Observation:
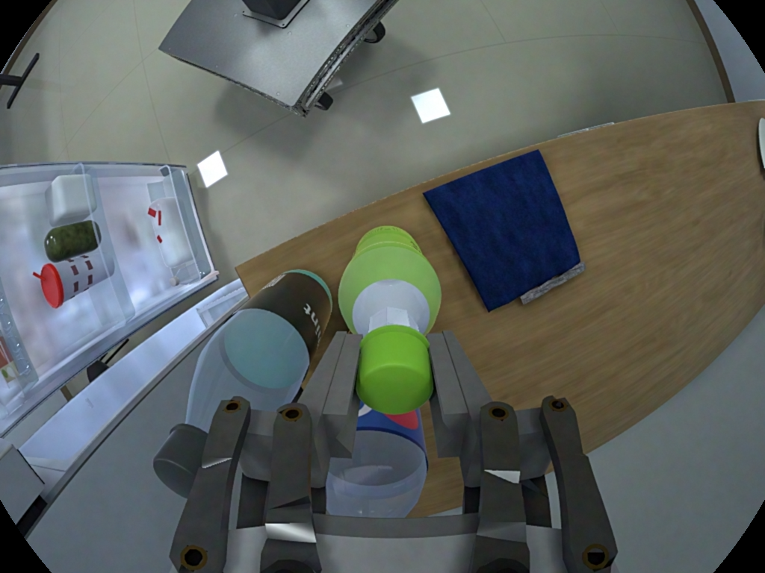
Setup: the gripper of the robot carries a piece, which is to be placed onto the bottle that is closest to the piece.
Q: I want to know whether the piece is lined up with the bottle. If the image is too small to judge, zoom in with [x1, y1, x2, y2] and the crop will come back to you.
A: [350, 290, 460, 400]
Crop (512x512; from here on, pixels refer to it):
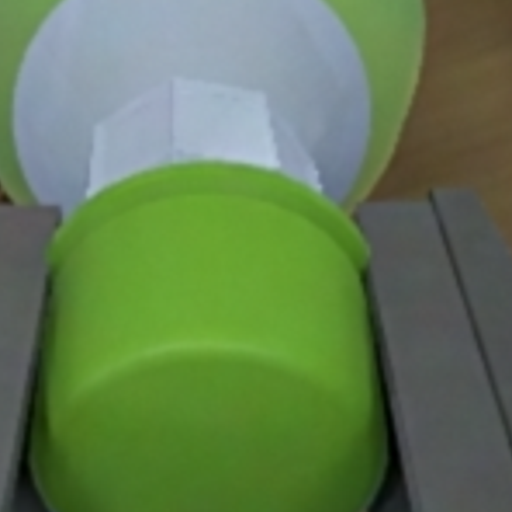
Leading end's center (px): (207, 306)
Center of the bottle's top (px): (201, 270)
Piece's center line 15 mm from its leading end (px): (208, 413)
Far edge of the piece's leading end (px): (216, 430)
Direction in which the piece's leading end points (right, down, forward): [0.02, -0.43, 0.90]

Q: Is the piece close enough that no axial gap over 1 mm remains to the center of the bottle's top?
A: No
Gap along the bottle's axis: 8 mm
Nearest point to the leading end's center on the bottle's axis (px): (204, 310)
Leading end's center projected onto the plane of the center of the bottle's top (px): (204, 266)
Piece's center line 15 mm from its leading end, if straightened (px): (213, 393)

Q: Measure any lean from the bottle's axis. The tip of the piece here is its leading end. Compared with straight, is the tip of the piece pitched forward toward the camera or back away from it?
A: The tip is pitched forward toward the camera.

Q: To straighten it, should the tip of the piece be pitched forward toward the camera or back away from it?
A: The tip should be pitched back away from the camera.
